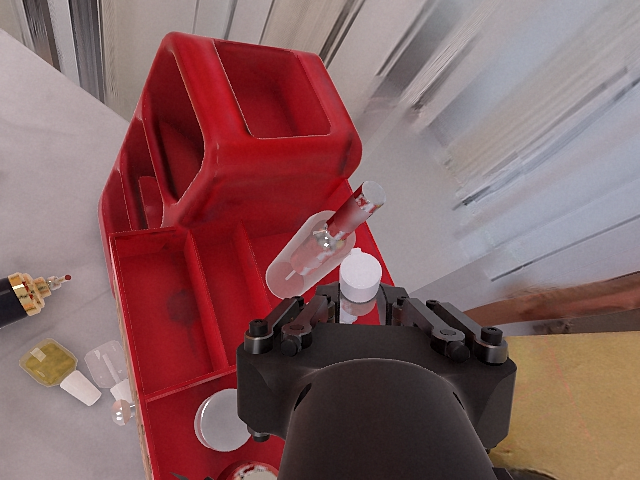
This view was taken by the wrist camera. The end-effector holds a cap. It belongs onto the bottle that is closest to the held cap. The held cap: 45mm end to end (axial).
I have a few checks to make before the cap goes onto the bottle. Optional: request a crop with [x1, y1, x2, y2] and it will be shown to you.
[300, 230, 460, 390]
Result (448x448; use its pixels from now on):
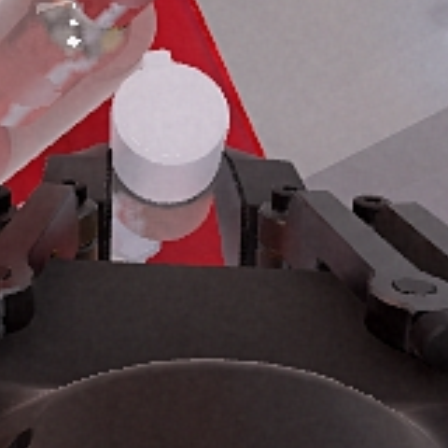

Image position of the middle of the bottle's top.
(129, 223)

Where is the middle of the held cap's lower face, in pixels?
(159, 192)

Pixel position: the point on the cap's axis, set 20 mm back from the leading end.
(164, 159)

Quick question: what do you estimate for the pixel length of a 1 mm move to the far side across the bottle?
3.4

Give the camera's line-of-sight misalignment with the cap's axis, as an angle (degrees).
21

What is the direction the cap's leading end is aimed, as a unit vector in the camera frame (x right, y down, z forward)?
[0.04, 0.51, 0.86]

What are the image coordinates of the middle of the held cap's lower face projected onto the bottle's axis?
(148, 212)

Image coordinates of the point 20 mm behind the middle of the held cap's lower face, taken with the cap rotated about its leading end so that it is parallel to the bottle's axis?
(205, 165)

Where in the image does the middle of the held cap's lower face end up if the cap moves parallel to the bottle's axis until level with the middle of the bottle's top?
(140, 203)

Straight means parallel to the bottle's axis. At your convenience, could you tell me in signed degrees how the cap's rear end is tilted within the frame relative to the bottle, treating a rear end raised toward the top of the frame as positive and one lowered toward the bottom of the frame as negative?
+16°

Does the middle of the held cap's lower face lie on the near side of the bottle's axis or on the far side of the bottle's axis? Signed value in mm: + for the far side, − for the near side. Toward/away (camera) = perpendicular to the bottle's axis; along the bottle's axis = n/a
5.9

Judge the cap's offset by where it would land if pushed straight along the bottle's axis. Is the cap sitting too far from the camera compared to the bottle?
Yes

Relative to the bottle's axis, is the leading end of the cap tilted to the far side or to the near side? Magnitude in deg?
23° to the far side

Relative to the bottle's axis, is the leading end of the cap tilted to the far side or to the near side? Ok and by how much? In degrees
23° to the far side

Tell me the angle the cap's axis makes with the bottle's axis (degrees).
28
